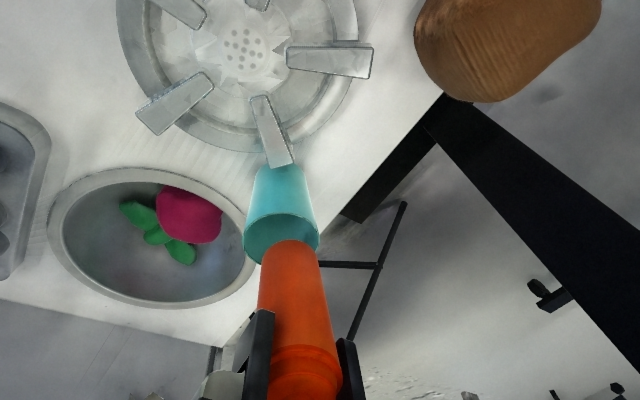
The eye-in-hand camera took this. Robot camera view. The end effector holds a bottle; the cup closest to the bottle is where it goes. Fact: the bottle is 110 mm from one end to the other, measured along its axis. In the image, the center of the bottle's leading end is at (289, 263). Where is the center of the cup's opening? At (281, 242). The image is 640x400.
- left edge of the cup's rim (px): (243, 244)
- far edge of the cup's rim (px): (282, 267)
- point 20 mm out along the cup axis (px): (281, 267)
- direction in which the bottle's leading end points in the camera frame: [-0.11, -0.35, 0.93]
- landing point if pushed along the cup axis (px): (289, 252)
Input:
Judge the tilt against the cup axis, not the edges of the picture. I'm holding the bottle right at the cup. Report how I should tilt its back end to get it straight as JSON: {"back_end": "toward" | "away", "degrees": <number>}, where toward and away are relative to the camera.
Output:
{"back_end": "away", "degrees": 16}
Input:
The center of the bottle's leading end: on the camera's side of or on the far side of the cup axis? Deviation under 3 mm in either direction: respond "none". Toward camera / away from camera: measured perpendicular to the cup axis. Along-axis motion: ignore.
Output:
far side
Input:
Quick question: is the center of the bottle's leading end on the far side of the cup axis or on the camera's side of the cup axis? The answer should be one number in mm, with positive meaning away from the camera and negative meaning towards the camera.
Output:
8
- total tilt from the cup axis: 16°
